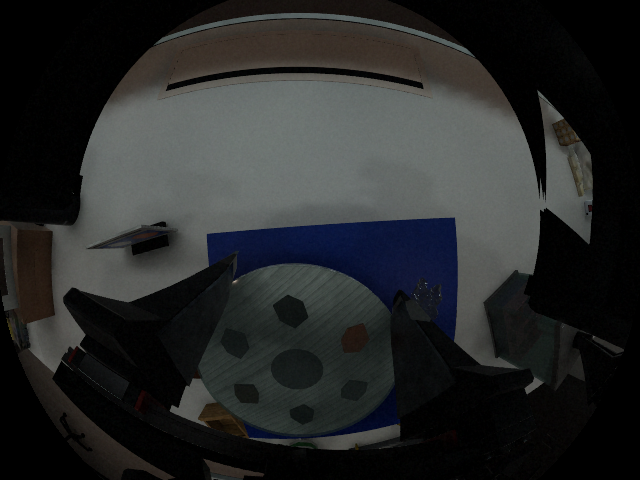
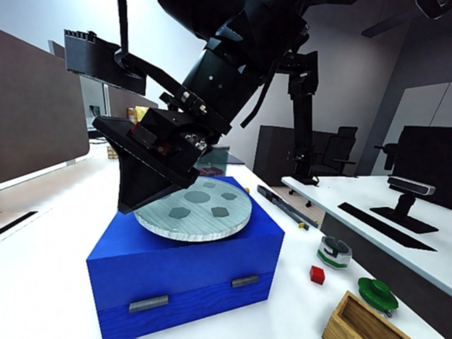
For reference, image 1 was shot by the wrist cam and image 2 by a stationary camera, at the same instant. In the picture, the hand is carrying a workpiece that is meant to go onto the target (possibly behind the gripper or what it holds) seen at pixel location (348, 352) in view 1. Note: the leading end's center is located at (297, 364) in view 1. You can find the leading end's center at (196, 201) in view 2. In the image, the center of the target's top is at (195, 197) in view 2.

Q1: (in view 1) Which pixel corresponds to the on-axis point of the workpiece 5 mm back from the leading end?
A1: (297, 369)

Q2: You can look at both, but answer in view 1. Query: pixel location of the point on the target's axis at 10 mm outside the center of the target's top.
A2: (351, 360)

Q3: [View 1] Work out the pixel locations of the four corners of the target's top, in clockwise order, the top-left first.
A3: (205, 233), (455, 216), (441, 409), (248, 437)

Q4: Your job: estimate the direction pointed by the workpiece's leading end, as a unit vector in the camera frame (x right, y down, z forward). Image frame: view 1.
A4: [-0.07, -0.04, 1.00]

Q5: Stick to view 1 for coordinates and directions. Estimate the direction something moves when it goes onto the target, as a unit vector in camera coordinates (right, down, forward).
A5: [-0.06, 0.01, 1.00]

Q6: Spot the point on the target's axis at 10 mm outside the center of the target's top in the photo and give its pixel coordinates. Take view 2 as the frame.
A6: (195, 190)

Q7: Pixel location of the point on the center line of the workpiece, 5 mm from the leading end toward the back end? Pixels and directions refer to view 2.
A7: (197, 197)

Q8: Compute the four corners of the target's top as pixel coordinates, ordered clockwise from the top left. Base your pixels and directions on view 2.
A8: (140, 176), (232, 176), (286, 232), (84, 260)

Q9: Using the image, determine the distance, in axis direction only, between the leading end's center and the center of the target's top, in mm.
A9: 12.4

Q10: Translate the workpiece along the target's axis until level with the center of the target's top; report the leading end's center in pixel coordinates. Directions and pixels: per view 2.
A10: (196, 210)

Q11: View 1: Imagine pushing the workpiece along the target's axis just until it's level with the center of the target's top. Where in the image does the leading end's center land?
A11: (297, 355)

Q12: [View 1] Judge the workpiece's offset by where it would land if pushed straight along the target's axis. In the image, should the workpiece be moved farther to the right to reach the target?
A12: Yes

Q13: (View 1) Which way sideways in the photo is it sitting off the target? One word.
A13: left

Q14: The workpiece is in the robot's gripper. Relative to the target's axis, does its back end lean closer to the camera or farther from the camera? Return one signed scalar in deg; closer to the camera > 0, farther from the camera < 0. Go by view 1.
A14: -3

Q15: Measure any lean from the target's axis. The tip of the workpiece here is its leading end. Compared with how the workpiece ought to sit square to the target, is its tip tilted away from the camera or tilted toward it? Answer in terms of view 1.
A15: Toward it

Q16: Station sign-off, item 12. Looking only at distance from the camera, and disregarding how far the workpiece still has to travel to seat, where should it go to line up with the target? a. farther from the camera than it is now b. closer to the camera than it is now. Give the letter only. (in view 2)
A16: a
